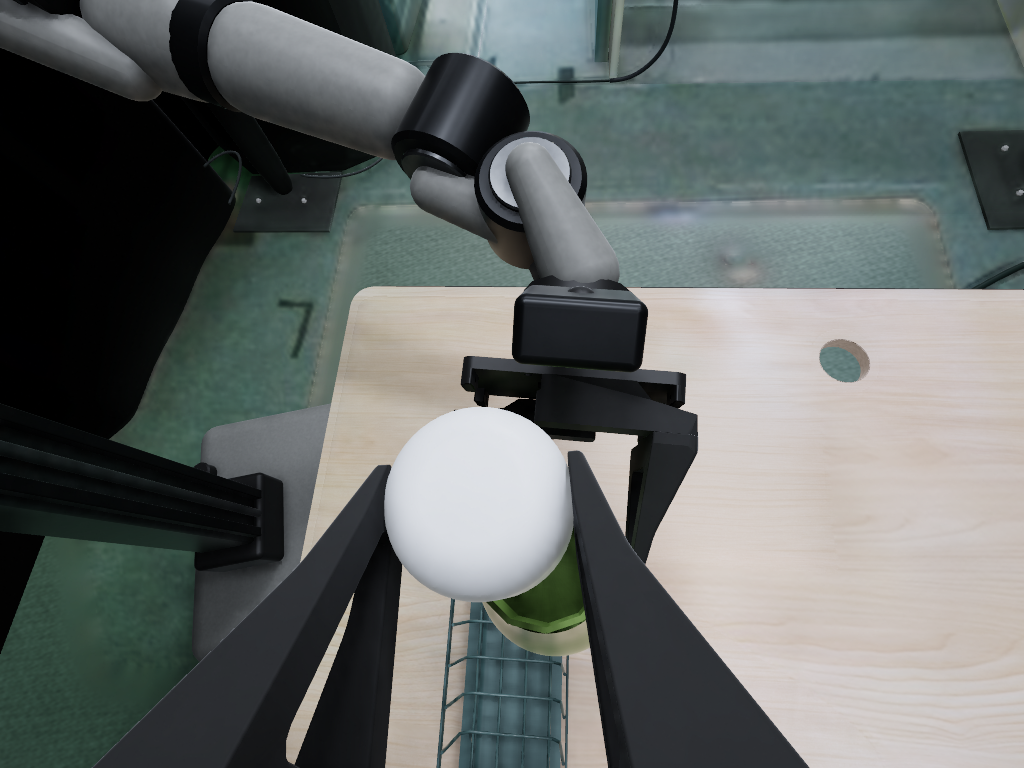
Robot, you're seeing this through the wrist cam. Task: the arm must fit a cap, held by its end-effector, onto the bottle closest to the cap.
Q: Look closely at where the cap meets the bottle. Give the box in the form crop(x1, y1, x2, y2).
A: crop(340, 300, 750, 710)
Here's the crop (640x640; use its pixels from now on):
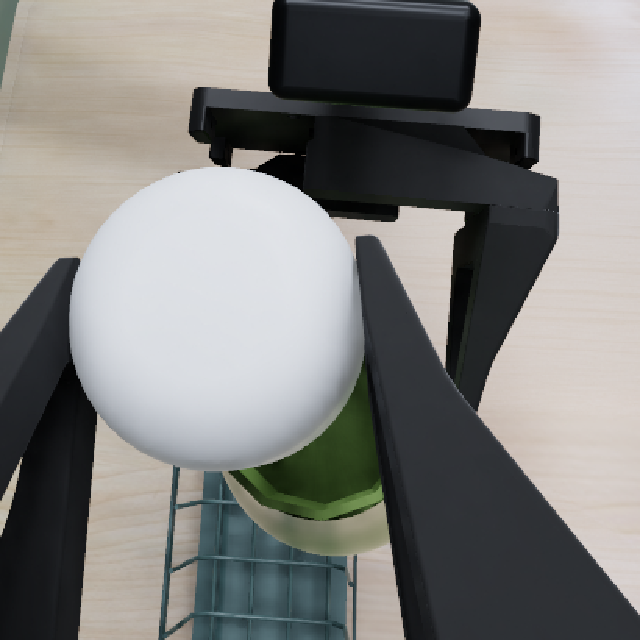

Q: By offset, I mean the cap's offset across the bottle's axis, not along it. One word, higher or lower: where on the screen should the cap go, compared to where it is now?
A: lower

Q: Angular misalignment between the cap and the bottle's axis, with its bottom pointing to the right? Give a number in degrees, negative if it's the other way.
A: 0.1

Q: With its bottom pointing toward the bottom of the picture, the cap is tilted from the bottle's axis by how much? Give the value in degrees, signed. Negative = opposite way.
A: -0.7

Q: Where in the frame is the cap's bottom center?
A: (235,328)

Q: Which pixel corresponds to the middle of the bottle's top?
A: (314,396)

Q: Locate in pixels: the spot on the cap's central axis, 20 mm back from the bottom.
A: (217,310)

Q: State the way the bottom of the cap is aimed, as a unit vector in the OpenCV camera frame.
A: [0.09, 0.35, 0.93]

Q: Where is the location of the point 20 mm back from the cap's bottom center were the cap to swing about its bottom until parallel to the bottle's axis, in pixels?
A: (217,308)

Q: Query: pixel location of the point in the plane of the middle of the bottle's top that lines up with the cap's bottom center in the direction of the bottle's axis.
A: (239,332)
